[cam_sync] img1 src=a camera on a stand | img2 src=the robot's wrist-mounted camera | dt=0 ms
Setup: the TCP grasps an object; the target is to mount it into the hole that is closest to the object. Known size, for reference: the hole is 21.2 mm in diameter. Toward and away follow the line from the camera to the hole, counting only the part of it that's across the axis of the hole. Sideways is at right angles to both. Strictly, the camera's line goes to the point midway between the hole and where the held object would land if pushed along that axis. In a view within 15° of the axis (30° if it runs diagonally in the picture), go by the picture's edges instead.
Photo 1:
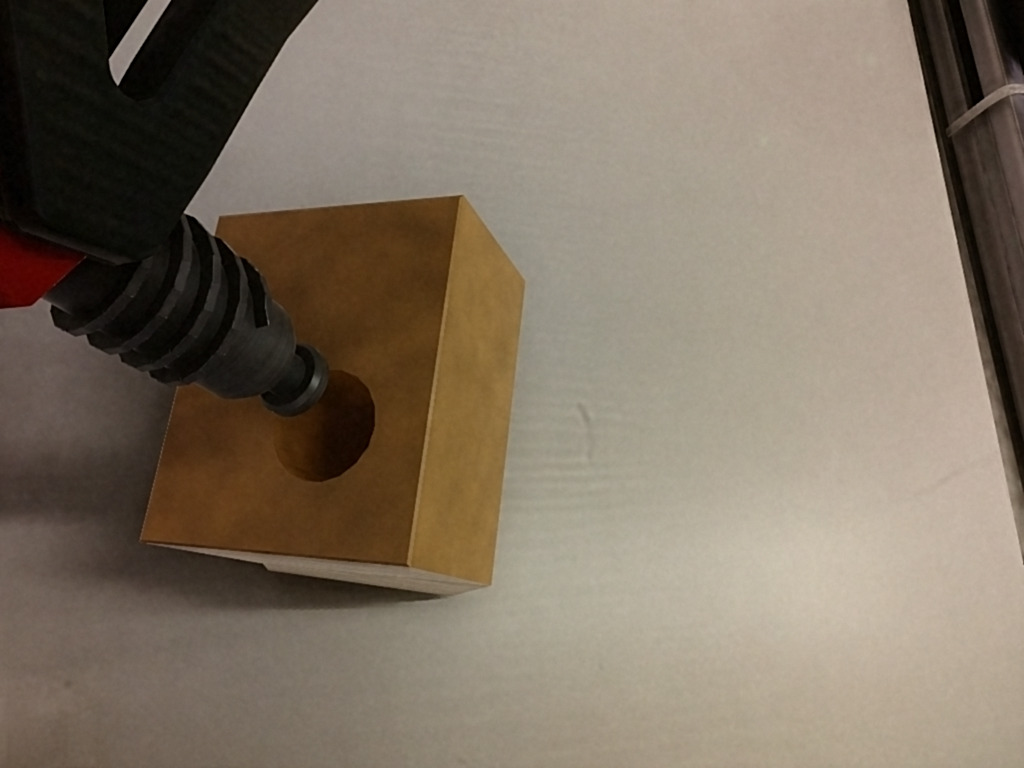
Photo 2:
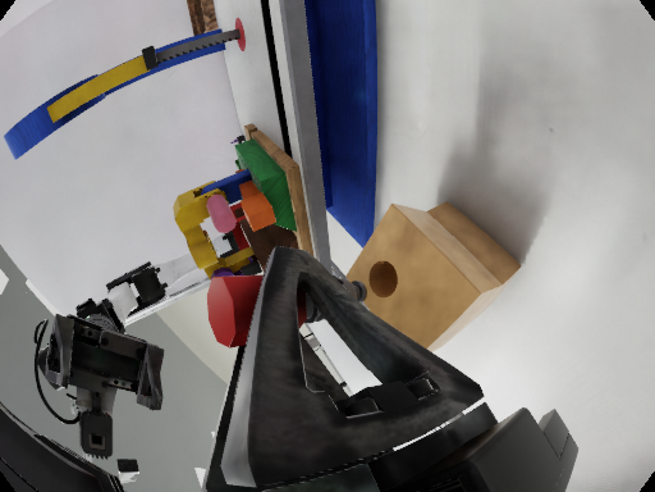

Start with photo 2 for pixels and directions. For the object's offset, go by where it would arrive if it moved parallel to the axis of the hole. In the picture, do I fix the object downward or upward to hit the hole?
Fix it upward in the picture.
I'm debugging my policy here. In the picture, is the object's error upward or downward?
Downward
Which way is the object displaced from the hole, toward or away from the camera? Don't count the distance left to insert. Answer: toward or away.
away
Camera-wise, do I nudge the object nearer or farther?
nearer
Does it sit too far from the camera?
Yes.
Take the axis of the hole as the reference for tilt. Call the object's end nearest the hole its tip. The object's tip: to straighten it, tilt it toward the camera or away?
Toward, by 6°.
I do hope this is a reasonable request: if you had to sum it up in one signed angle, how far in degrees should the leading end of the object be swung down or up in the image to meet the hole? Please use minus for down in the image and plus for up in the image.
-2°
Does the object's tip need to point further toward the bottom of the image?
Yes
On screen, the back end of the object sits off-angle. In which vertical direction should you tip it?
Up
